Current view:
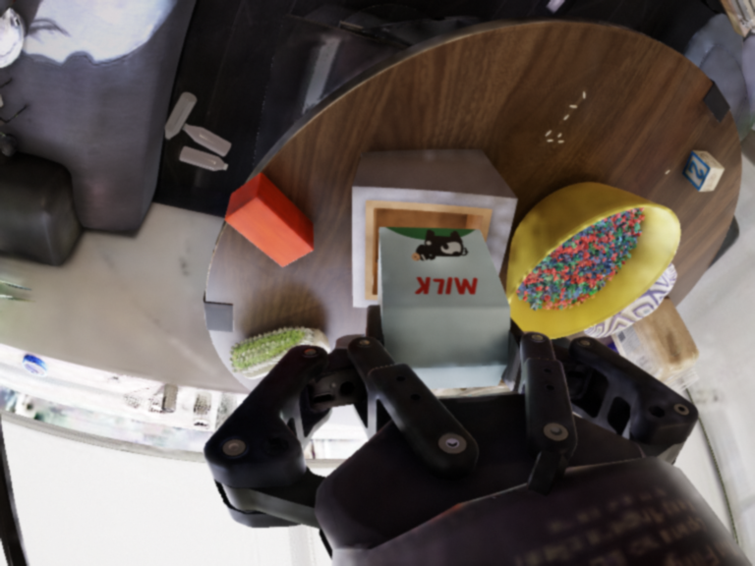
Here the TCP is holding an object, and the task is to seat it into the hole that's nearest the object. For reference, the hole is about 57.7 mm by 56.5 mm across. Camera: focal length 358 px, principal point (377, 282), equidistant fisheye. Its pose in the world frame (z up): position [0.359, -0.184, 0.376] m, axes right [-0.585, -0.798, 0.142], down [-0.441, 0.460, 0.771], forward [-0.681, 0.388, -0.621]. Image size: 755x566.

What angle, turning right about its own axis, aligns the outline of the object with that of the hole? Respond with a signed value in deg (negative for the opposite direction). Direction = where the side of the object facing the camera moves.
0
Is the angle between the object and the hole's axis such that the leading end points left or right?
left
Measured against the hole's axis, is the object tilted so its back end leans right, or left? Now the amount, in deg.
2 deg right
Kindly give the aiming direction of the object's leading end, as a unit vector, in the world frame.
[-0.18, -0.02, -0.98]
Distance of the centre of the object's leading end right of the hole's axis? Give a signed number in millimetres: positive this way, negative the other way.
0.1
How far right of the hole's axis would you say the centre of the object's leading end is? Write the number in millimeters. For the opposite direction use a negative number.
0.1
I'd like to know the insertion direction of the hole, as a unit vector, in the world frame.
[-0.31, 0.00, -0.95]
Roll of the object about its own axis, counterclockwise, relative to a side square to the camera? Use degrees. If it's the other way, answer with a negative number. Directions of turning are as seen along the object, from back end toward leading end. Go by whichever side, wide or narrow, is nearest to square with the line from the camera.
-14
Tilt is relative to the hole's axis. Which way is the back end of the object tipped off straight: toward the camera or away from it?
The back end is tipped away from the camera.
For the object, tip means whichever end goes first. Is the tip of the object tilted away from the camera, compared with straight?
No
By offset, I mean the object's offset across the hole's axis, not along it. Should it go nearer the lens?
Yes
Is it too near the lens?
No
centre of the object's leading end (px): (425, 265)
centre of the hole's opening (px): (424, 257)
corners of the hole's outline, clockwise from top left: (373, 207), (484, 215), (466, 299), (371, 294)
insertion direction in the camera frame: [0.05, -0.60, 0.80]
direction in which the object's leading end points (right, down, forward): [-0.02, -0.69, 0.72]
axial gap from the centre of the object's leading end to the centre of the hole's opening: 6.7 mm
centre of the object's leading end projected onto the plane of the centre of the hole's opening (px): (424, 258)
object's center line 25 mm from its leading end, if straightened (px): (428, 294)
